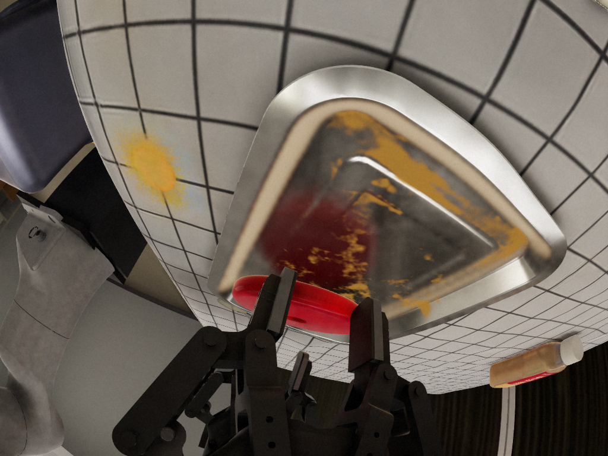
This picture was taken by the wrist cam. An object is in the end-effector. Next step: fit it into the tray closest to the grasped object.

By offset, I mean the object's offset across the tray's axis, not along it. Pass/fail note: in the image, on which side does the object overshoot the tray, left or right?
Left

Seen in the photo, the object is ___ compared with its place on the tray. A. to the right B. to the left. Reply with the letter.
B

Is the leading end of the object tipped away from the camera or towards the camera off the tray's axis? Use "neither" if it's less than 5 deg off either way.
towards

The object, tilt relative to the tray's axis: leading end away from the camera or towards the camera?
towards

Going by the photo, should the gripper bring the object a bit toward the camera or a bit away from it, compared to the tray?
A bit toward the camera, 14.3 mm.

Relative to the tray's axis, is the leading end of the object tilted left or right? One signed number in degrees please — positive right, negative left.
1
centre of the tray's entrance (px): (348, 293)
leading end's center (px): (300, 300)
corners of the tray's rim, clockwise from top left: (323, 69), (561, 263), (351, 346), (214, 296)
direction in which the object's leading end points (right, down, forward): [0.25, -0.84, 0.48]
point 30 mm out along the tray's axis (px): (341, 333)
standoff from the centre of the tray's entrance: 6.9 mm
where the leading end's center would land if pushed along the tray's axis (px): (302, 292)
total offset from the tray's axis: 35.0 mm
